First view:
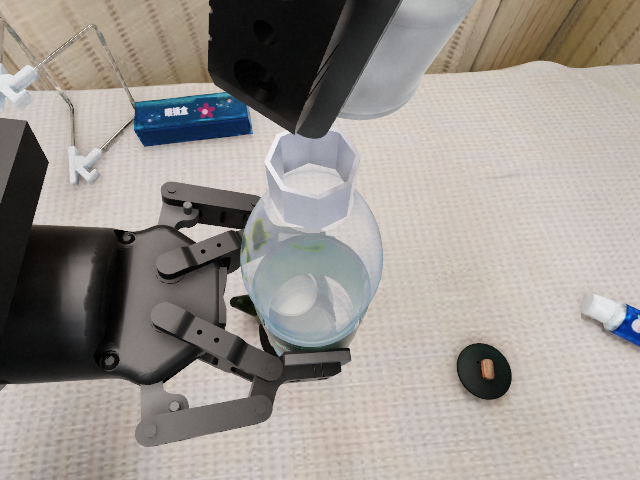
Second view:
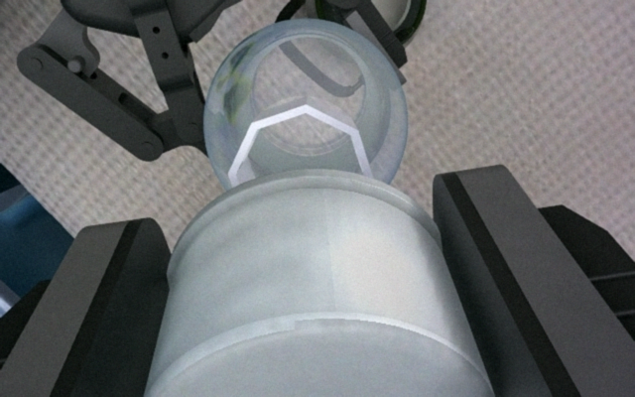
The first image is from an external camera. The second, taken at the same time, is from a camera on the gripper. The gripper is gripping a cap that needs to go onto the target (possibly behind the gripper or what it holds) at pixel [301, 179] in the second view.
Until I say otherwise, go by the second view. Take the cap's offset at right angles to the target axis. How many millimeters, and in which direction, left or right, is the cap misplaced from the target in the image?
1.8 mm, right

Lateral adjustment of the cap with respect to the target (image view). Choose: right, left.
Left

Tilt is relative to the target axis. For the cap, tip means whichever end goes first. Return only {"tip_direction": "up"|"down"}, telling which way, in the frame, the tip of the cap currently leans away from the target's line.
{"tip_direction": "up"}

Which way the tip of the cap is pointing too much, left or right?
It points too much to the left.

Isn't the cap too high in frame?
No

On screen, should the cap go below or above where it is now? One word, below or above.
above
